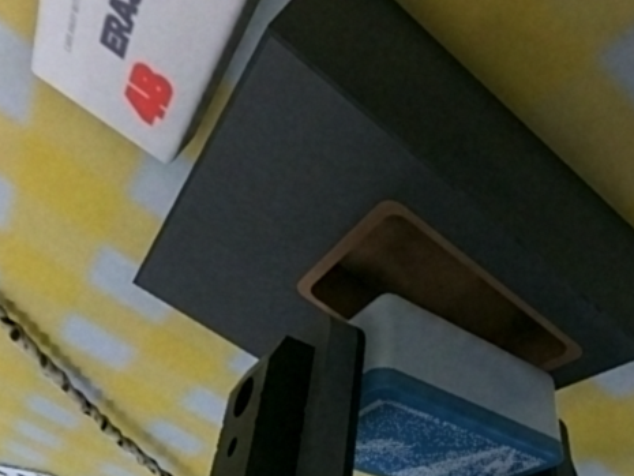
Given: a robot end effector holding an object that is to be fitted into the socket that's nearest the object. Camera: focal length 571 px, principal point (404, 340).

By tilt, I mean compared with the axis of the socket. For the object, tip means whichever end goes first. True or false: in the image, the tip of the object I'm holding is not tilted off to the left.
False
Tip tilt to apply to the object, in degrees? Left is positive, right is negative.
-14°
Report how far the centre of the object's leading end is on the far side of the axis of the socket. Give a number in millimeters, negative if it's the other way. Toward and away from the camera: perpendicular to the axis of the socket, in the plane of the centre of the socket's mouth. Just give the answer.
6.9
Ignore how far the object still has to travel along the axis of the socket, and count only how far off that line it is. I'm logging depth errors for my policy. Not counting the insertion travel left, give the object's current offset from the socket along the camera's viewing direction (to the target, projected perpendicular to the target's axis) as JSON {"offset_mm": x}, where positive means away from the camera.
{"offset_mm": 6.9}
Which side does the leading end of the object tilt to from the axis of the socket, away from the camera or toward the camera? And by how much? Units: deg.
1° toward
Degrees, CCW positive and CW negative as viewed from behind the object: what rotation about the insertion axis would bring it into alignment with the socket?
2°
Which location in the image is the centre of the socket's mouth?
(434, 319)
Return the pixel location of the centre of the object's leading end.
(426, 365)
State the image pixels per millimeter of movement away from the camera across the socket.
3.2
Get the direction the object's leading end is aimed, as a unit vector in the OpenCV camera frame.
[0.04, -0.83, 0.56]
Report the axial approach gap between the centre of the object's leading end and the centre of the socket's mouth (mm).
6.1
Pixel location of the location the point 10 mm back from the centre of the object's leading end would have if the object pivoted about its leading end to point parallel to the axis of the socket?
(413, 407)
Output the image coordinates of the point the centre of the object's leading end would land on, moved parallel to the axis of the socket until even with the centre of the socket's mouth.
(433, 341)
